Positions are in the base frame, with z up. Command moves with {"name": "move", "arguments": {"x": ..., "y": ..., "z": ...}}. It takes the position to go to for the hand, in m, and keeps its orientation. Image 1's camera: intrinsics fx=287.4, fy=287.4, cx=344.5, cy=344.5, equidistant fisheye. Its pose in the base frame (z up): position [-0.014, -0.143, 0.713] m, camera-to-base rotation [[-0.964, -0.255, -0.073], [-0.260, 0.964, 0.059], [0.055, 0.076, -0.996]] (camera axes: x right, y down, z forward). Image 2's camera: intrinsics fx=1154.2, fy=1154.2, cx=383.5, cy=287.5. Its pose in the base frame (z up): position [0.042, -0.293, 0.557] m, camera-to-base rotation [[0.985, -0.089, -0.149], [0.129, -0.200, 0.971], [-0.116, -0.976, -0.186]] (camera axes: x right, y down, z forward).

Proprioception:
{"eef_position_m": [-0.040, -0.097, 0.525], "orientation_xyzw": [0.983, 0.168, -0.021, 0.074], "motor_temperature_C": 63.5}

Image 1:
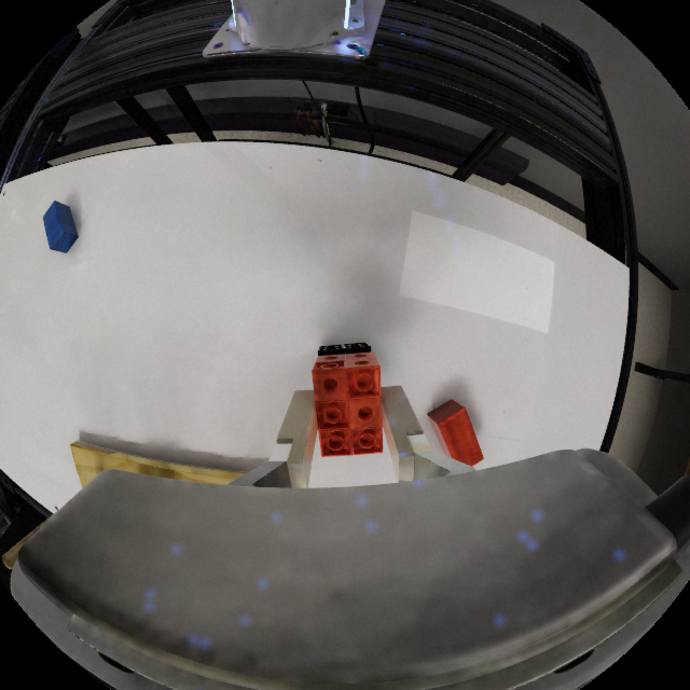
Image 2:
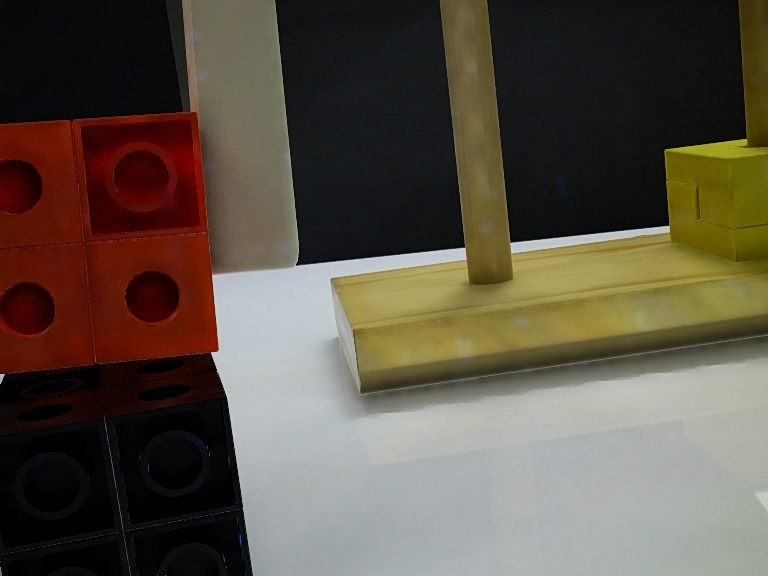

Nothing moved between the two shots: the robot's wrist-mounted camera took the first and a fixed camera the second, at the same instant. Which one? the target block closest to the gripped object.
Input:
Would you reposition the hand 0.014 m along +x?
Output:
{"name": "move", "arguments": {"x": -0.026, "y": -0.097, "z": 0.525}}
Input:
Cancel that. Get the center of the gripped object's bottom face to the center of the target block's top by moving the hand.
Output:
{"name": "move", "arguments": {"x": -0.039, "y": -0.100, "z": 0.520}}
